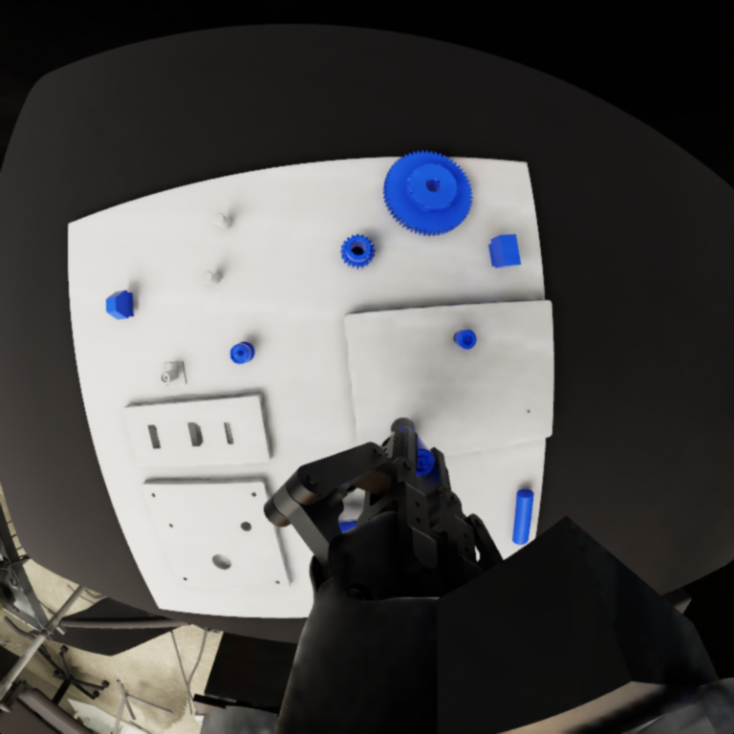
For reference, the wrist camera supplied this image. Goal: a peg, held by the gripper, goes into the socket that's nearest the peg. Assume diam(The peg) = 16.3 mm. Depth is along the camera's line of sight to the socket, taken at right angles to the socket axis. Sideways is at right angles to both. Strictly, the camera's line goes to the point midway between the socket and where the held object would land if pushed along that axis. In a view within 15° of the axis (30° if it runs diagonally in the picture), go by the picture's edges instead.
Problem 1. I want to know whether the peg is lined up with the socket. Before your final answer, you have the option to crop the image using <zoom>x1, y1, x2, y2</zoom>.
<zoom>350, 380, 450, 480</zoom>
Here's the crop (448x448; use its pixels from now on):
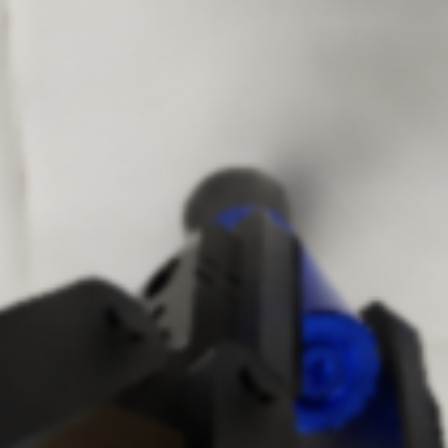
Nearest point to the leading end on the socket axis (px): (239, 224)

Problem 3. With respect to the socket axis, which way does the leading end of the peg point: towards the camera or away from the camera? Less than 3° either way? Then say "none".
none
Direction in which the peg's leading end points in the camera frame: [-0.09, -0.11, 0.99]
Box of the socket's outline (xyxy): [183, 167, 291, 271]
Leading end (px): (244, 256)
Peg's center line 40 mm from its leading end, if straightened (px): (293, 360)

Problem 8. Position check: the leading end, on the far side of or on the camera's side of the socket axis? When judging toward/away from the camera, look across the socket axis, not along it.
Far side

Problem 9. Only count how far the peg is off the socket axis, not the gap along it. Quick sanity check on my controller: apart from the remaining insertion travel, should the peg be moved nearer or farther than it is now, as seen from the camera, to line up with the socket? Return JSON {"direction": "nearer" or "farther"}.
{"direction": "nearer"}

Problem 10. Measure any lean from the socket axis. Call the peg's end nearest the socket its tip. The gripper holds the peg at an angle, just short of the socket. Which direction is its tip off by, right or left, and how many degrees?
Left, 2.6 degrees
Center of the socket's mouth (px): (237, 220)
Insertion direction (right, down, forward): [-0.06, -0.15, 0.99]
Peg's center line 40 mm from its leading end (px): (303, 348)
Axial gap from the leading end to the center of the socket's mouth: 0.0021 m
